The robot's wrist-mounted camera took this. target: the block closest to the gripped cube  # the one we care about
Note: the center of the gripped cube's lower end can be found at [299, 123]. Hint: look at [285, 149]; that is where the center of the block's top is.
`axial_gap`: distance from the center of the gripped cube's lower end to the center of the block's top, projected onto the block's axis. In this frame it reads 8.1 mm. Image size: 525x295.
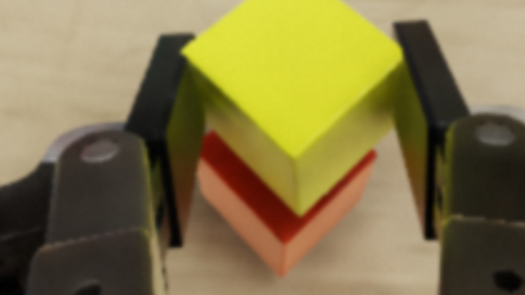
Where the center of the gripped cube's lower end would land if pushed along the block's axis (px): [297, 139]
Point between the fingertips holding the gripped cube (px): [295, 70]

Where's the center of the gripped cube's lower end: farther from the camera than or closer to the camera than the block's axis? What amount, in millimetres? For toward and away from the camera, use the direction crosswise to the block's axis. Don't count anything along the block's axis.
Farther, 2.8 mm
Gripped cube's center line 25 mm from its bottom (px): [294, 63]

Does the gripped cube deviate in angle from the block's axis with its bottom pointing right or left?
Right

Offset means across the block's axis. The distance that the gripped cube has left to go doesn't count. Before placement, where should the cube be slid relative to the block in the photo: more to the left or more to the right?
It should be slid more to the left.

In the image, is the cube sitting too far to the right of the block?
Yes
